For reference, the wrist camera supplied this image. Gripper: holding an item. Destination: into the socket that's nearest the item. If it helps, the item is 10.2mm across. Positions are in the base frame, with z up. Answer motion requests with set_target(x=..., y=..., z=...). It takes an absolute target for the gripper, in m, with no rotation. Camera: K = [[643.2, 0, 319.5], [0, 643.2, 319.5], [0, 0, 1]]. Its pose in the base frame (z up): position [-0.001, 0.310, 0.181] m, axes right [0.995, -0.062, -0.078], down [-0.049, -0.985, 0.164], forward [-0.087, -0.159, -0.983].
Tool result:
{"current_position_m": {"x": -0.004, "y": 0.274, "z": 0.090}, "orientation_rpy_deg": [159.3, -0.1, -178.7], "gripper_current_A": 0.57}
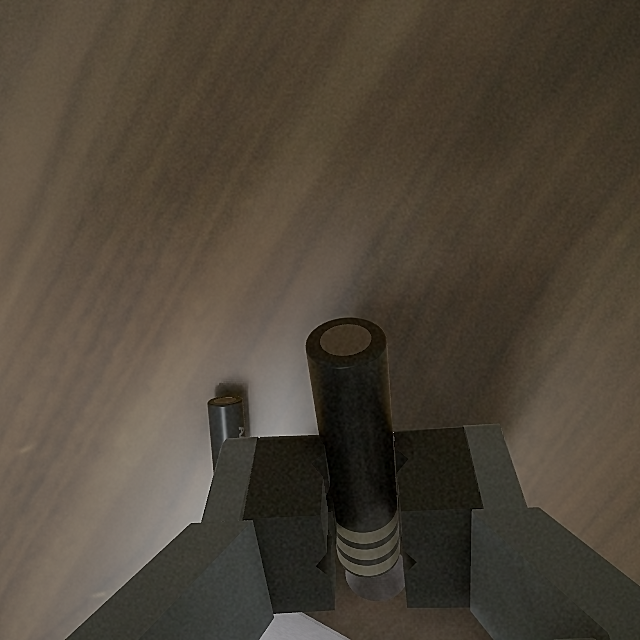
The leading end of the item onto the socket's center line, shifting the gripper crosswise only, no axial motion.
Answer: set_target(x=-0.003, y=0.275, z=0.087)
